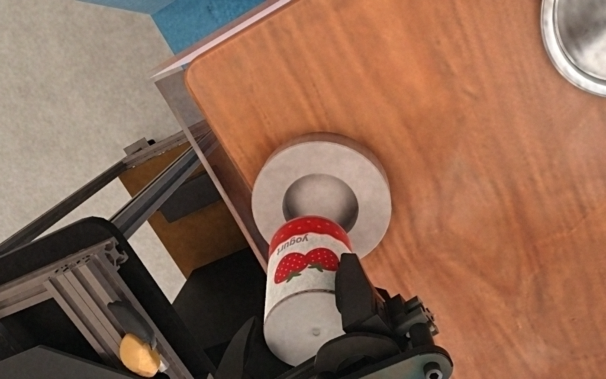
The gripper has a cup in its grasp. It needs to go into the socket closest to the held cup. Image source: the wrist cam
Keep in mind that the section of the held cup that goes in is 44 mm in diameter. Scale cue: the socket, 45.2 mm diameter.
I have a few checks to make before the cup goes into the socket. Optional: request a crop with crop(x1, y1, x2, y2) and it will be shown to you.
crop(150, 89, 440, 379)
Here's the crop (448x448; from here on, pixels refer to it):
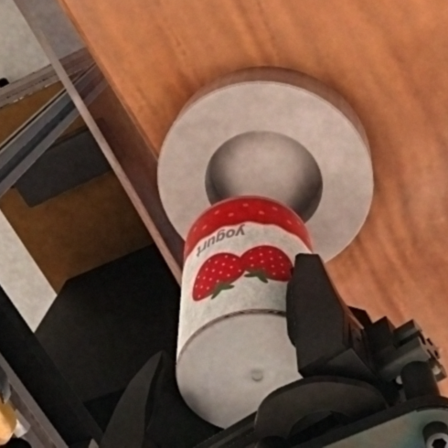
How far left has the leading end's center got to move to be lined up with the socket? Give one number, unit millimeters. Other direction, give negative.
-0.8
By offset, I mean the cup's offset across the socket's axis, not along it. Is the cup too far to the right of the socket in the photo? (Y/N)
N
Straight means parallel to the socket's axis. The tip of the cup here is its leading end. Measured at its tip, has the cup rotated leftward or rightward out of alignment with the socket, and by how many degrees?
Leftward, 10°
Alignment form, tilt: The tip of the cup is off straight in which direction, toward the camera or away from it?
The tip is off straight by 3° toward the camera.
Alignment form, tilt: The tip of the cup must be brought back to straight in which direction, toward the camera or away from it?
The tip must be brought back 3° away from the camera.
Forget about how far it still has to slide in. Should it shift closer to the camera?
Yes
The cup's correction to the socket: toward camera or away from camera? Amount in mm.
Toward camera, 9.5 mm.
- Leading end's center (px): [247, 248]
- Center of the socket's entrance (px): [263, 185]
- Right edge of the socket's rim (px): [321, 197]
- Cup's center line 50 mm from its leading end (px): [255, 350]
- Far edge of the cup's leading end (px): [236, 296]
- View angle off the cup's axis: 36 deg
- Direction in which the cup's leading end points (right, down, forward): [-0.03, -0.47, 0.88]
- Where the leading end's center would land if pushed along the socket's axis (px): [256, 206]
